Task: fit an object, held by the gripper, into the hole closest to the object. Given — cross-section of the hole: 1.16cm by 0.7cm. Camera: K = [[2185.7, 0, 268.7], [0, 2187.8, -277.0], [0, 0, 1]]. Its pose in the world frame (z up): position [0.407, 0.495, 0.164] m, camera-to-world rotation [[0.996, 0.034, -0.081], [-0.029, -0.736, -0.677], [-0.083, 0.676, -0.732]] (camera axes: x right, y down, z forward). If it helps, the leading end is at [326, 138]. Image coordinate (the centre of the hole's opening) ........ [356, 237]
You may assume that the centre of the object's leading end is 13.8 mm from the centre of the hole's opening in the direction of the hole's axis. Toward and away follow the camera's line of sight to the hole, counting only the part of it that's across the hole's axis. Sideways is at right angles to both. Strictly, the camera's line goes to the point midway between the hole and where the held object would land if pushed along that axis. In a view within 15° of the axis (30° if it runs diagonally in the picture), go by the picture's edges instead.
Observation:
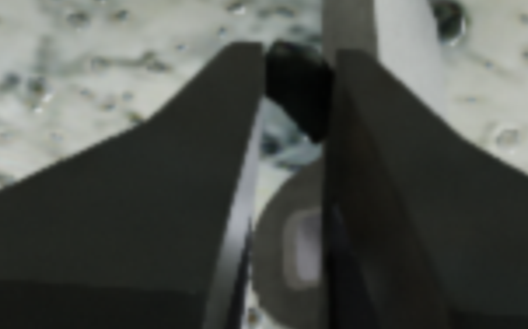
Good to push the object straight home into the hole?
Not yet. Tilt the object's tail end 3.0 degrees towards the camera, pivoting on its leading end. Turn it 3.2 degrees counterclockwise, as seen from its tail end. Then guide it straight in.
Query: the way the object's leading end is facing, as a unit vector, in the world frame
[0.34, -0.94, 0.04]
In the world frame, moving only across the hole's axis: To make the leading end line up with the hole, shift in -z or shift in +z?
+z
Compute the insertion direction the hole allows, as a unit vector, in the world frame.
[0.30, -0.95, 0.00]
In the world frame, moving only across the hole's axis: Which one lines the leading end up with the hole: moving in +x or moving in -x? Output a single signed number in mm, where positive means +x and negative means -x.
-1.5
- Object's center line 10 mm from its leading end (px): [284, 64]
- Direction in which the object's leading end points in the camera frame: [0.37, 0.73, 0.58]
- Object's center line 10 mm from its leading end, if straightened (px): [288, 67]
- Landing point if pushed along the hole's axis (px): [373, 228]
